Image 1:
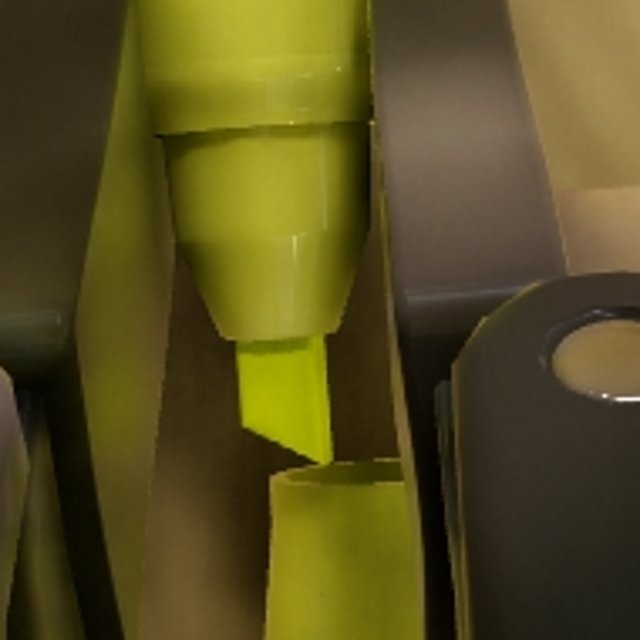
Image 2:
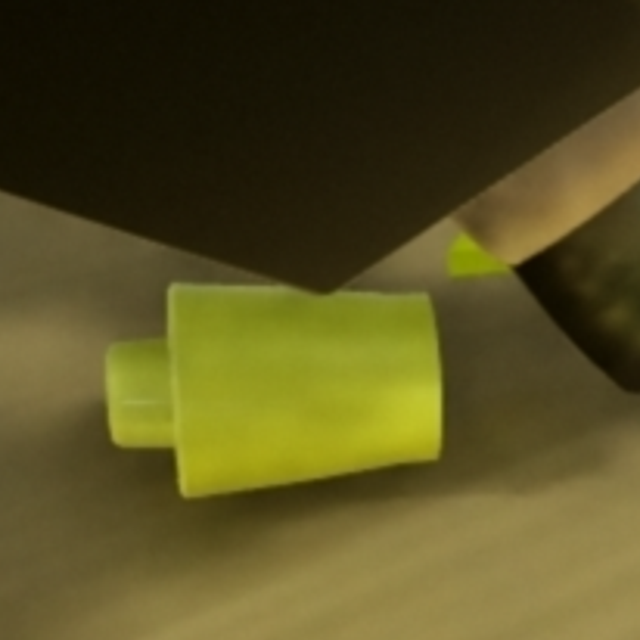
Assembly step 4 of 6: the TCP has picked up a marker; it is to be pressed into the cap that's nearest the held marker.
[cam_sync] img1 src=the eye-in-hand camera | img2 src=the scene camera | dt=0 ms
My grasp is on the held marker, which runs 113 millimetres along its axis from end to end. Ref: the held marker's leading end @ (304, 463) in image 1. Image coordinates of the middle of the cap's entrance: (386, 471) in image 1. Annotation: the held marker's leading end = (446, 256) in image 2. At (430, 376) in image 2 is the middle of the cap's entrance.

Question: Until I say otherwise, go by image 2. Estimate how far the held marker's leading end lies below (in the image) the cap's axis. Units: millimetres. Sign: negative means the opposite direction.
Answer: -10

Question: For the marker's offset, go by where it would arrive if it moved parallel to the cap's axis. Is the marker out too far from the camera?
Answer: No

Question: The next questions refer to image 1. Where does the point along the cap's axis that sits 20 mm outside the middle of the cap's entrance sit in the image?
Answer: (366, 155)

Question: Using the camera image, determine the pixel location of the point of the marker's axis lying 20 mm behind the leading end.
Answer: (281, 121)

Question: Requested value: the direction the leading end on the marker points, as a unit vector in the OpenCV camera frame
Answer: [0.07, 0.99, -0.08]

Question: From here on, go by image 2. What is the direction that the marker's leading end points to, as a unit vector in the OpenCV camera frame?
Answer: [-0.99, 0.10, -0.10]

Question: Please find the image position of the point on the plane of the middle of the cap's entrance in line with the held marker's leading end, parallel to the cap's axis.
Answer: (427, 256)

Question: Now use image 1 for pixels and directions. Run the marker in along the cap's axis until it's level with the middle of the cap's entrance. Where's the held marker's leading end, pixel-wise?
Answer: (306, 493)

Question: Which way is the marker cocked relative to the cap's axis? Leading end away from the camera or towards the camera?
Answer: away

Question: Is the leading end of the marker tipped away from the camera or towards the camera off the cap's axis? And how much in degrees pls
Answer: away, 3°
